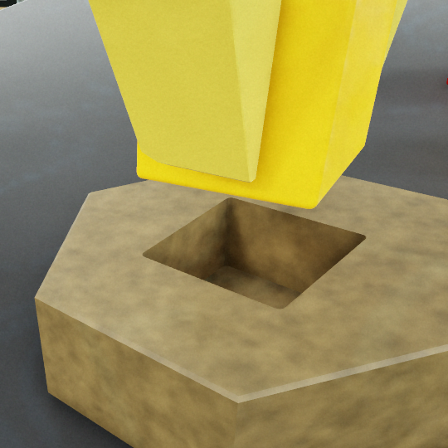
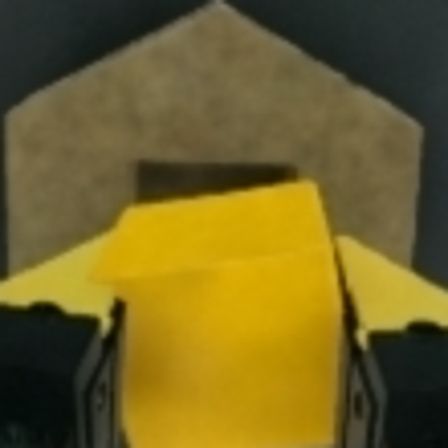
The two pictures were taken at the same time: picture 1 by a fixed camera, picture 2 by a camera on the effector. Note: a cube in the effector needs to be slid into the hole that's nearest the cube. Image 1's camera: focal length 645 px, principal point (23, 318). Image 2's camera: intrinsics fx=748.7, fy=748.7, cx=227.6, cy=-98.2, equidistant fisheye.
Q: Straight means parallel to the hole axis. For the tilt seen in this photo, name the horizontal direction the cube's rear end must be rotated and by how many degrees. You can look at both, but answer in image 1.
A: Left, 2°
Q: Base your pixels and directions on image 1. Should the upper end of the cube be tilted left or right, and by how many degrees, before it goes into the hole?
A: Left, 2 degrees
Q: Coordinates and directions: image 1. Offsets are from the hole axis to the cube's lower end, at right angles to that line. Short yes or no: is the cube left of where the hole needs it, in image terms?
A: Yes
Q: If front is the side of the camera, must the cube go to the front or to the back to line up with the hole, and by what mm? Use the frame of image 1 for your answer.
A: To the back, 3.6 mm.
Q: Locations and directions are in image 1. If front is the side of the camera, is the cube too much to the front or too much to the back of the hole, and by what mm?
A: Too much to the front, 3.6 mm.
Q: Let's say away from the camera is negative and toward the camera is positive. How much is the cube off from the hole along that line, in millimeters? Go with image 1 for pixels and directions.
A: +3.6 mm
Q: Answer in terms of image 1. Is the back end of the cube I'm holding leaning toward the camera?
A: No.
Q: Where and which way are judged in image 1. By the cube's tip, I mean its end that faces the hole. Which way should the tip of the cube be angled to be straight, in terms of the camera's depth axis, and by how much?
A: Away from the camera, 3°
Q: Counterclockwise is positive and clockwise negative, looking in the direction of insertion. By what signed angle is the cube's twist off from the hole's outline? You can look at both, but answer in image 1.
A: +12°
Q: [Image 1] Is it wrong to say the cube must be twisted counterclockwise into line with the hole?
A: Yes
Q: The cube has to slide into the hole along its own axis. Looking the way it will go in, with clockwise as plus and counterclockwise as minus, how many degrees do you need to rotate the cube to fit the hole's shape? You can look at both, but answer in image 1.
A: +12°
